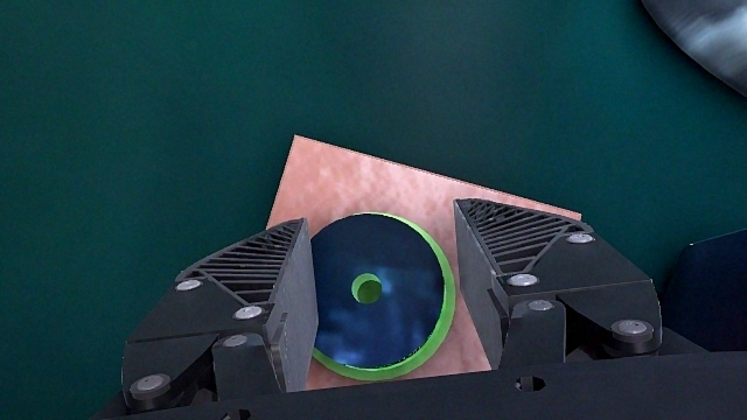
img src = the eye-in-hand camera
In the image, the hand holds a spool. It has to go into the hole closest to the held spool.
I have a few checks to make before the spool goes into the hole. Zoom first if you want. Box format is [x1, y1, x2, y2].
[230, 140, 510, 420]
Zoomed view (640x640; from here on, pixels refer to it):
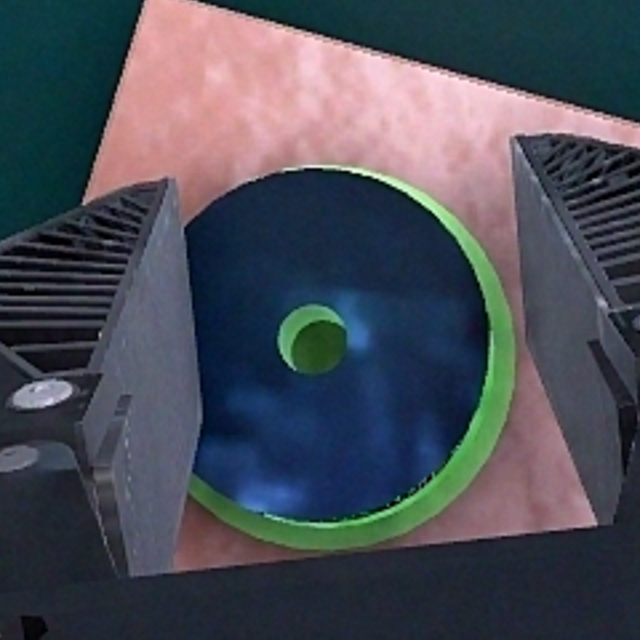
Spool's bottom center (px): (323,352)
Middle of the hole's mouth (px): (326,353)
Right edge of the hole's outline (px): (494,353)
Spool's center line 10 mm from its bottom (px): (316,343)
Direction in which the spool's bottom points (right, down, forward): [0.08, 0.23, 0.97]
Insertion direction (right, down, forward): [-0.05, 0.18, 0.98]
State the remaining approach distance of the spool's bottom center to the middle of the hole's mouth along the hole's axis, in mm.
Hard to tell from nearly end-on: about 0 to 17 mm. A look from the side would settle it.
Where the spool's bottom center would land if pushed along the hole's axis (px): (321,354)
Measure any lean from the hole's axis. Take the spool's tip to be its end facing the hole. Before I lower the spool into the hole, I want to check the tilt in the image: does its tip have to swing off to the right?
No
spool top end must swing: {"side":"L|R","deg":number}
{"side":"R","deg":7.3}
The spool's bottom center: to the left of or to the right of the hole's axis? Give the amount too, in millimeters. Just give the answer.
Left, 1 mm
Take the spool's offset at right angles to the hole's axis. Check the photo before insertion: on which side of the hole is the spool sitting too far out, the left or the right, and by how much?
The left, 1 mm
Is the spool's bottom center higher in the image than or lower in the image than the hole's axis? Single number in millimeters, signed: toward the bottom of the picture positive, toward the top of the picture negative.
0
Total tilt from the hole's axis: 7.9°
